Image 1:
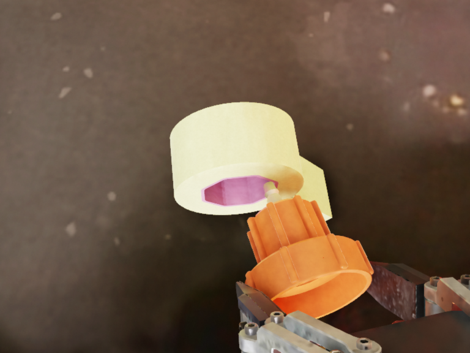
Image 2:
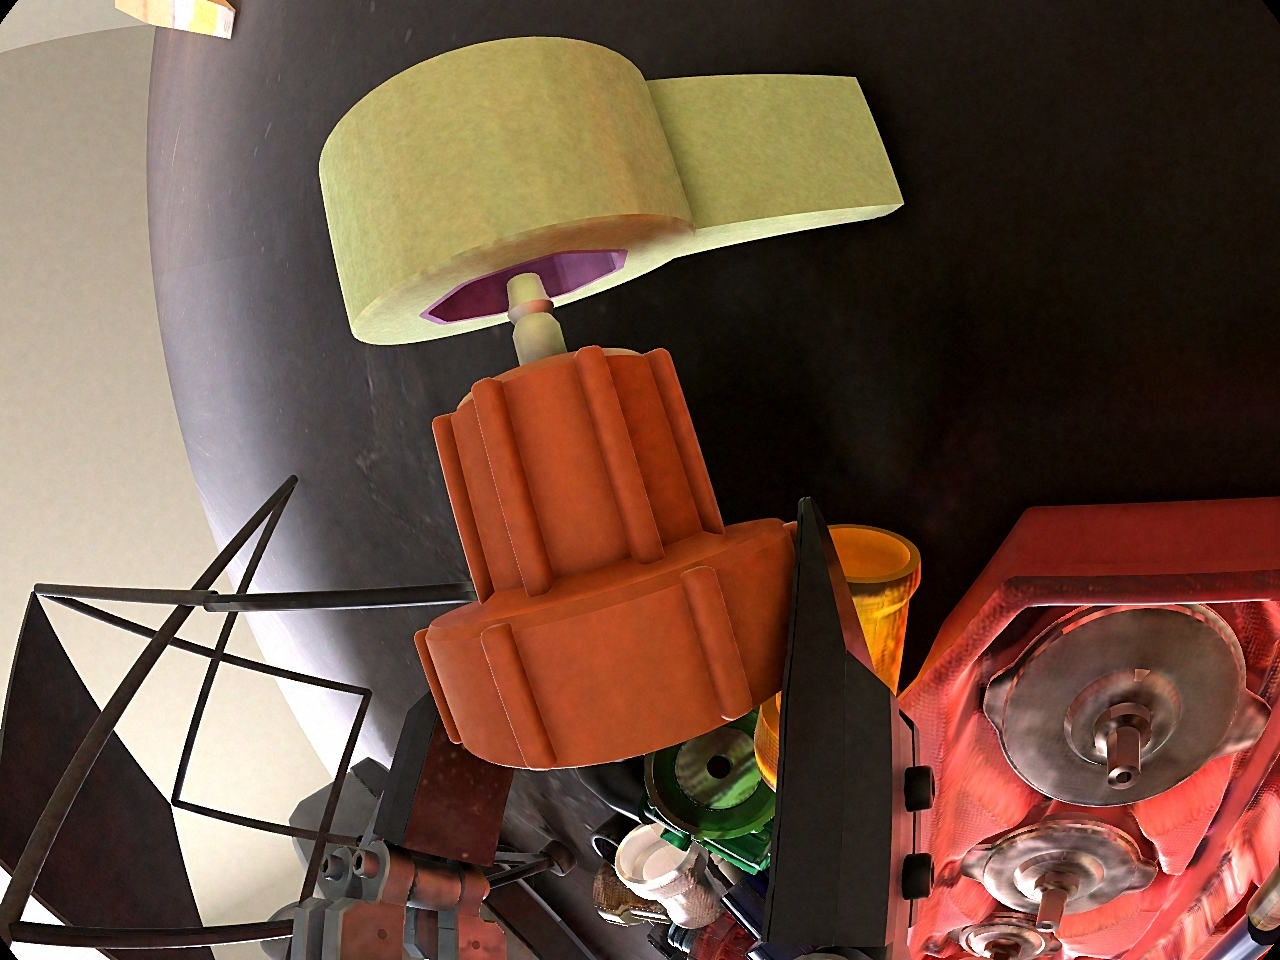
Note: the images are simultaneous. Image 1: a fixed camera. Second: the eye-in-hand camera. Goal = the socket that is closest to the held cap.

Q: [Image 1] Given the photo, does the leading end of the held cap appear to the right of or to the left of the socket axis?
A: Right
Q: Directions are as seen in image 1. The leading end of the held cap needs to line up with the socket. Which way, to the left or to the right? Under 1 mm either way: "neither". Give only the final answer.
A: Left
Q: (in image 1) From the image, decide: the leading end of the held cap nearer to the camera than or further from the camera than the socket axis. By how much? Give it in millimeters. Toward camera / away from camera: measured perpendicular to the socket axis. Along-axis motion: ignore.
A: 12.1 mm nearer
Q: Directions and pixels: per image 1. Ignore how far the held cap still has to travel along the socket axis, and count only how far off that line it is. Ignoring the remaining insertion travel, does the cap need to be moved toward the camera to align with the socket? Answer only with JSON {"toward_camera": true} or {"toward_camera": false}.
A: {"toward_camera": false}
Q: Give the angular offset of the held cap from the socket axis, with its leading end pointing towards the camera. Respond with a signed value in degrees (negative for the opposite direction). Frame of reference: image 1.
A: -9
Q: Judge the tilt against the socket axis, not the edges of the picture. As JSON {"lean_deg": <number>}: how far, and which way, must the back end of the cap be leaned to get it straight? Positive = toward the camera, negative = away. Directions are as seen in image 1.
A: {"lean_deg": -9}
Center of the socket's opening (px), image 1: [239, 191]
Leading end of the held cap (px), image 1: [268, 184]
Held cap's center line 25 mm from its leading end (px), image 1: [283, 222]
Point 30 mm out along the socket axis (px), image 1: [245, 241]
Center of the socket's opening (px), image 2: [526, 288]
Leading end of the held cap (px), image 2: [523, 281]
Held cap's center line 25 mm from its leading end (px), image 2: [558, 412]
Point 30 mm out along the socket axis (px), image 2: [565, 420]
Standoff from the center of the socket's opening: 3.0 mm
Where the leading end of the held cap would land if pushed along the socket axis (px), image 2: [518, 265]
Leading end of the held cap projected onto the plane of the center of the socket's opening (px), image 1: [267, 179]
